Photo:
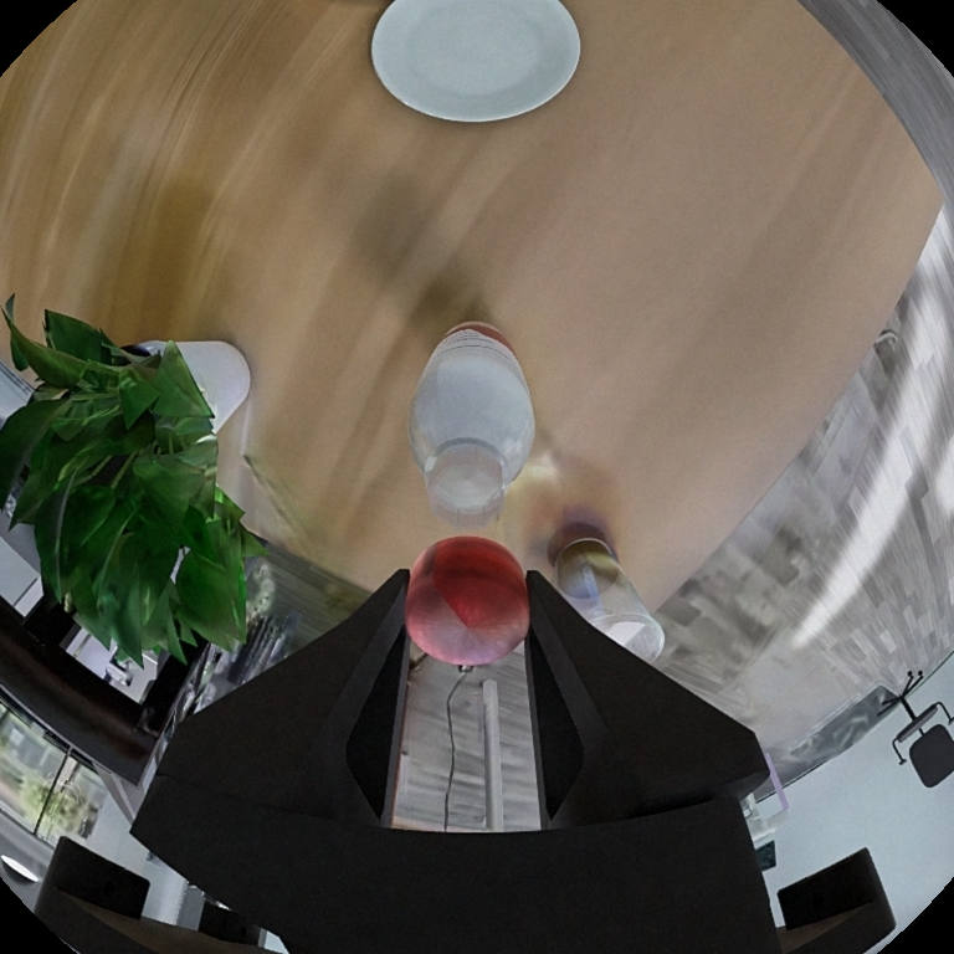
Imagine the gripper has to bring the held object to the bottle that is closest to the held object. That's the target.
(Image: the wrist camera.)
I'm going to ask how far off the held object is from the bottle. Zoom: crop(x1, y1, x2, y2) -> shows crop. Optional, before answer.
crop(370, 450, 620, 700)
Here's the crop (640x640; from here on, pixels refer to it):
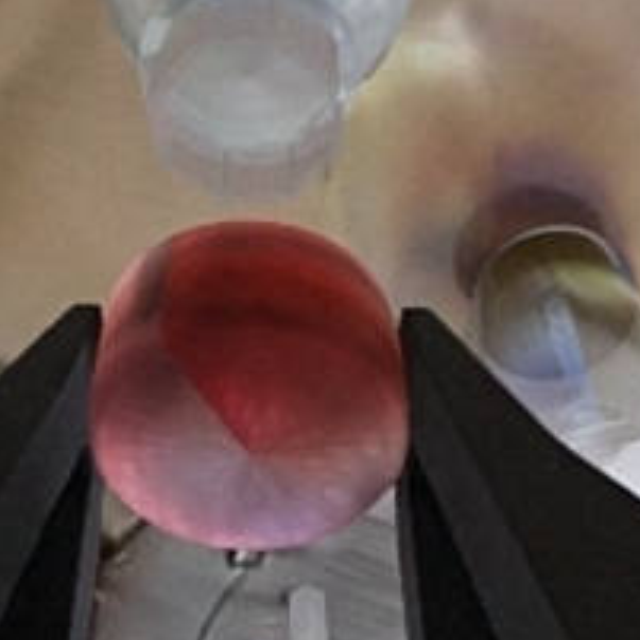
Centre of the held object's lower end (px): (250, 344)
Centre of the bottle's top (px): (245, 125)
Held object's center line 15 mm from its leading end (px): (250, 439)
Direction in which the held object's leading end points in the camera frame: [-0.01, -0.42, 0.91]
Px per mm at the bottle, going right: 7.6
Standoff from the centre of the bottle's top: 34.6 mm
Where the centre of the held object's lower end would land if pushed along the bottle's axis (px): (256, 169)
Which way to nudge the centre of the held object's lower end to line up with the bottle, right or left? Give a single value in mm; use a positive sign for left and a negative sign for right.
+1.7
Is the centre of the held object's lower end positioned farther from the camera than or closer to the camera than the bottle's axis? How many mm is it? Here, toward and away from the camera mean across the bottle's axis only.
Farther, 7.0 mm
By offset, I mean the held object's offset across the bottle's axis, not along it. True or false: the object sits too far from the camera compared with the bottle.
True
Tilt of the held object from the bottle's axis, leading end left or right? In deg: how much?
Left, 1°
